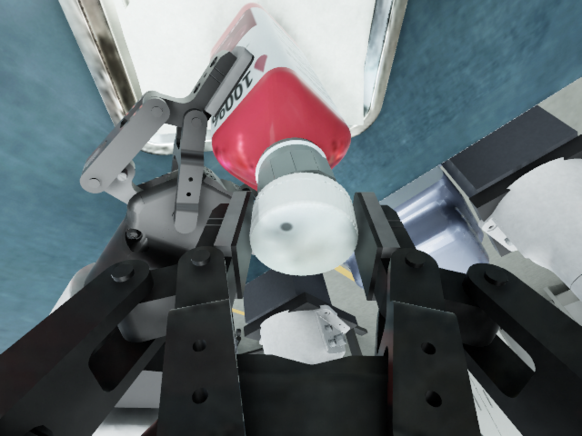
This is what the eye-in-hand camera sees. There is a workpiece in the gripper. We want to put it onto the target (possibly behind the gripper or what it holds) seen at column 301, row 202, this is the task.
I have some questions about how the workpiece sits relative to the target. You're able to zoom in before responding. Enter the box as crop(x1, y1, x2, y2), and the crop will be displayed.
crop(230, 130, 380, 280)
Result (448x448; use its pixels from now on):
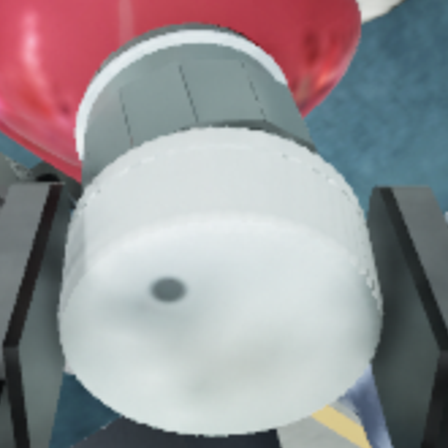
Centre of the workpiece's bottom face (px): x=216, y=247
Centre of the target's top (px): x=212, y=217
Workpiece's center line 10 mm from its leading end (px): x=218, y=299
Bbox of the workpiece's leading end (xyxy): [68, 124, 365, 346]
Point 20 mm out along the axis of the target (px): x=244, y=324
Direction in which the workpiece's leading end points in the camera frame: [0.00, -0.68, 0.73]
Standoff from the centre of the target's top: 0.0060 m
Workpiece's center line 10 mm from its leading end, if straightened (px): x=231, y=301

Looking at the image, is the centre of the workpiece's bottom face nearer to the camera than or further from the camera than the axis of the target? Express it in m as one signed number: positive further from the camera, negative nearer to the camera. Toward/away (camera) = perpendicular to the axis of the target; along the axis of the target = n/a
-0.0003

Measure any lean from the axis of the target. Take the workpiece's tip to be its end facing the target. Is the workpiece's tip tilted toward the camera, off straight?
No.

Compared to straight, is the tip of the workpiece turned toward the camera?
No

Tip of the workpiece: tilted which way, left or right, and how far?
9° to the right

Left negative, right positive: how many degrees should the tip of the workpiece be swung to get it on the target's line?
-9°
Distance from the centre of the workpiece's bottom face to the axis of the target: 0.0008 m
